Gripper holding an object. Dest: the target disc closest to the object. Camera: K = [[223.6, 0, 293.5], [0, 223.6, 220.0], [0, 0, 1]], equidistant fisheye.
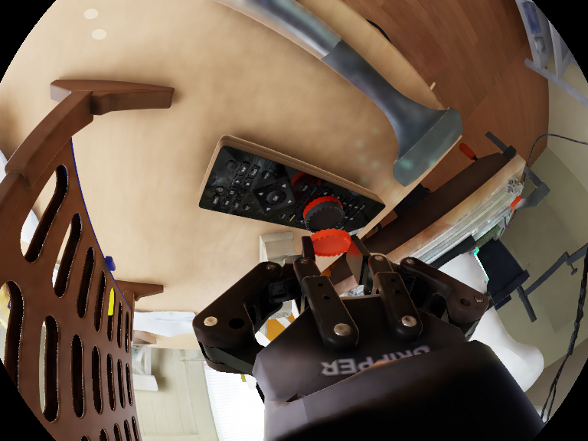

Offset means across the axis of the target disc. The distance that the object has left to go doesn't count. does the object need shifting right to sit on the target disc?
yes

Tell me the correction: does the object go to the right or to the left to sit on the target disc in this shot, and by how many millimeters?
To the right, 3 millimeters

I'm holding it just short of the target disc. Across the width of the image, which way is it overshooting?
To the left.

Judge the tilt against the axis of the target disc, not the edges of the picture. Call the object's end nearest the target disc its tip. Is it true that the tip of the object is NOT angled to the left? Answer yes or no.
yes
